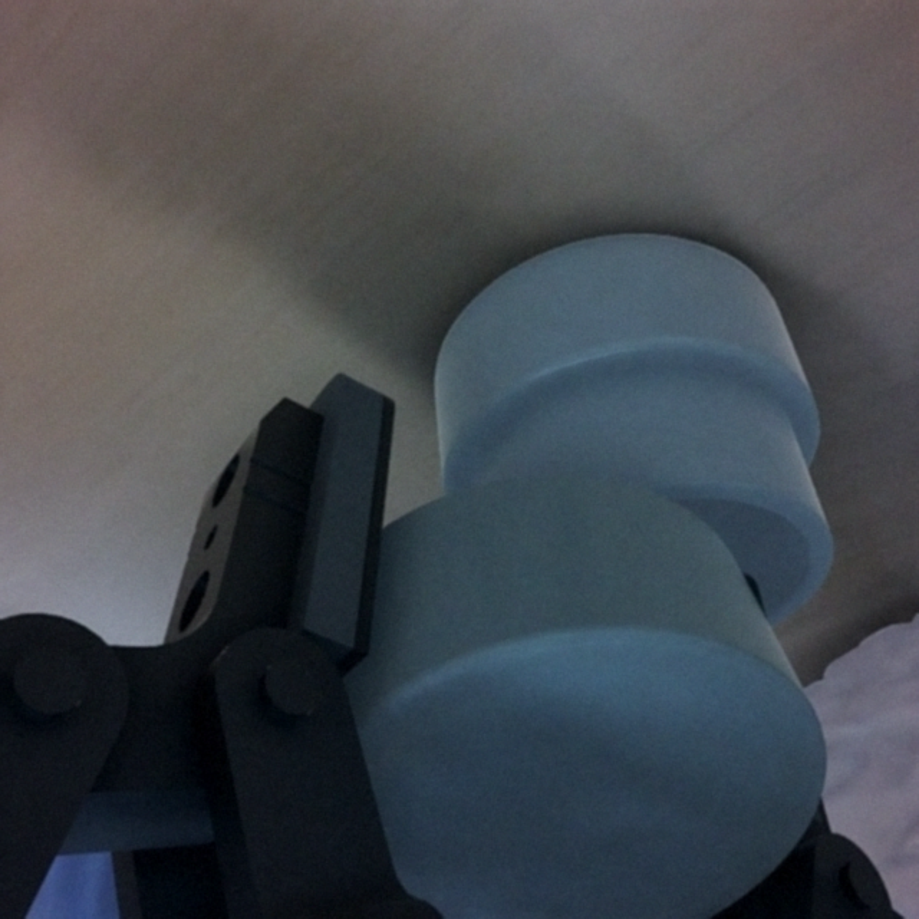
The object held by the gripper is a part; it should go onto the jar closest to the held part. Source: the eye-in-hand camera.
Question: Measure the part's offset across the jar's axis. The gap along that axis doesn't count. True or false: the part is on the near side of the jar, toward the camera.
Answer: True

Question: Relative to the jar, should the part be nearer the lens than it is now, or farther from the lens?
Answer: Farther

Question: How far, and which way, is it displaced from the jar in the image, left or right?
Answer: 17.2 mm left

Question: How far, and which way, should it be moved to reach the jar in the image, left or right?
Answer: 17.2 mm right

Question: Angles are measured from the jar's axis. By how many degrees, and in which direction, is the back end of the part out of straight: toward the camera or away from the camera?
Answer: 15.8°, toward the camera

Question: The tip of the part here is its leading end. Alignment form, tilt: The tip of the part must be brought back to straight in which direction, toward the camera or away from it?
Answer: The tip must be brought back 15.8° toward the camera.

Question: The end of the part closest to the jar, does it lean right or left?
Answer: It leans left.
